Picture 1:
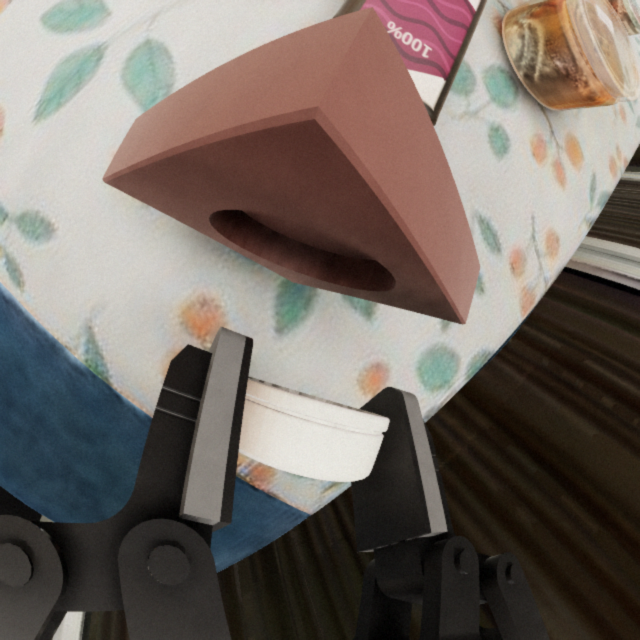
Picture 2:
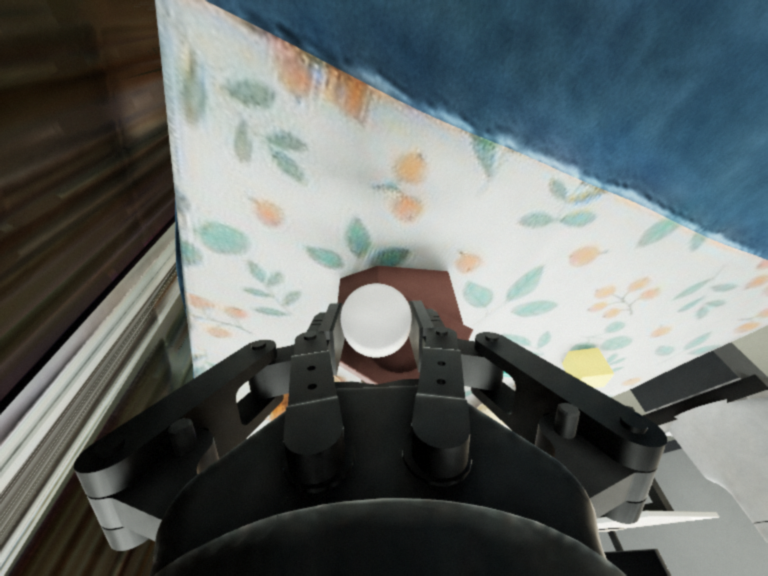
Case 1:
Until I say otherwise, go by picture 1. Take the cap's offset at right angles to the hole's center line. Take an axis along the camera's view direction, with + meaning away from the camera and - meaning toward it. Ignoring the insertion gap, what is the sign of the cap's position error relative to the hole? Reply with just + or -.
+
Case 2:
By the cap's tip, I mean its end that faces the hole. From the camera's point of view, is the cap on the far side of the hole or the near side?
The far side
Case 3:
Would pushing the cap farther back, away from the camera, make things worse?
Yes
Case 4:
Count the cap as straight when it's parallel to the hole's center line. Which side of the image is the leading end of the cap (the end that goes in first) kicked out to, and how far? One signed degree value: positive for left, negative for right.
2°
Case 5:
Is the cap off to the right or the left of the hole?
It's off to the right.
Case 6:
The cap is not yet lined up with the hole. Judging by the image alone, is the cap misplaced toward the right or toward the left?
Toward the right
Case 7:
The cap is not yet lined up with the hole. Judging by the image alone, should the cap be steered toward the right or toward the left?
Toward the left
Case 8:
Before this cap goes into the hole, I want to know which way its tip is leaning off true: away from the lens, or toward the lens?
Away from the lens
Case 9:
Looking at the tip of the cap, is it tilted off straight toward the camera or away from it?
Away
